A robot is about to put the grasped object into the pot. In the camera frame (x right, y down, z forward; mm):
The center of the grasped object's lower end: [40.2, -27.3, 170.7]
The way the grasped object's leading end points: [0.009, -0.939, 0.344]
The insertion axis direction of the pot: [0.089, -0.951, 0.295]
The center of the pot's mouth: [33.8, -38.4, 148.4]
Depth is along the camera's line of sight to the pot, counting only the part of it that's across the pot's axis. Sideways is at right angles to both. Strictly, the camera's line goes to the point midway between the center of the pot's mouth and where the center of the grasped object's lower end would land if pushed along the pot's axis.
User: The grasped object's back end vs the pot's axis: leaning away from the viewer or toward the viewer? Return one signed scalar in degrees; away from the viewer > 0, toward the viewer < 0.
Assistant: -1.9
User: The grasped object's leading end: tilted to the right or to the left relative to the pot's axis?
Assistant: left
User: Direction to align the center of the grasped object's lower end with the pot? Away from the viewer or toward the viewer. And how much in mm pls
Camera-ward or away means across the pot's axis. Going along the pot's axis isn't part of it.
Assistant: 25.5 mm toward
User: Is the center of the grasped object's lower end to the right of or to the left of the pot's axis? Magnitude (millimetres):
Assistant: 1.6 mm right
